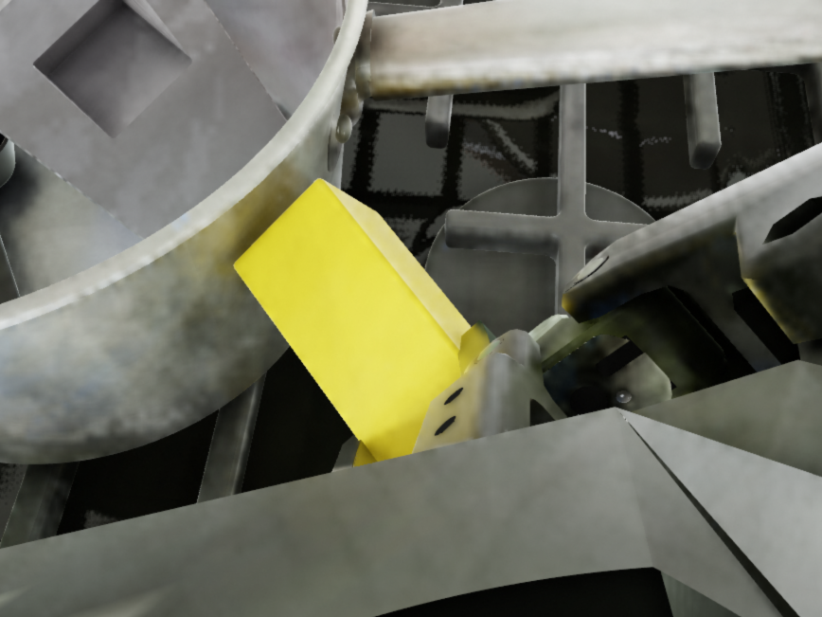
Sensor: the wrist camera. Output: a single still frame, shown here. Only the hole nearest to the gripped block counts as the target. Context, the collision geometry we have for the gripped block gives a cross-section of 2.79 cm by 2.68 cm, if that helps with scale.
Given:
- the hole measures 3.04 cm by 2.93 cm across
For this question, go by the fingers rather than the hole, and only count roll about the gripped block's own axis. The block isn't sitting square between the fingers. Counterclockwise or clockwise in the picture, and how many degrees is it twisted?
Counterclockwise, 5°
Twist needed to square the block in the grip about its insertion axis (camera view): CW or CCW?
CW
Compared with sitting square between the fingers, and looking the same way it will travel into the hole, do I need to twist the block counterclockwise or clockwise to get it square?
clockwise
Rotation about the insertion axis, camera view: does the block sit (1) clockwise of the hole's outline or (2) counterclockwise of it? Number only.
2
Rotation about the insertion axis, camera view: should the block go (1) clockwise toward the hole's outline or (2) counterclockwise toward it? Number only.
1
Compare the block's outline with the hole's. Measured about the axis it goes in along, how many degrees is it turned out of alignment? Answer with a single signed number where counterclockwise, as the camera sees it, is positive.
+14 degrees
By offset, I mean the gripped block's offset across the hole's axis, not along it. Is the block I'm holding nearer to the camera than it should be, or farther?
It's farther than it should be.
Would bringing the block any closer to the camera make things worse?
No
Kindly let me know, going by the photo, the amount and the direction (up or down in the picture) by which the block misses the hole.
Down, 0.8 mm
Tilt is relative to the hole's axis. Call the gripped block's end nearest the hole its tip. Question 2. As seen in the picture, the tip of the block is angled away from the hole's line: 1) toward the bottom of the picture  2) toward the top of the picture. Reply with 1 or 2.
2
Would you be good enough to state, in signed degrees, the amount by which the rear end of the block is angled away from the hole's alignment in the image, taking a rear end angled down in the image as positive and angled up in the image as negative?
+10°
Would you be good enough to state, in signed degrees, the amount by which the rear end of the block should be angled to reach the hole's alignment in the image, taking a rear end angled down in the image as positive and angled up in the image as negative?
-10°
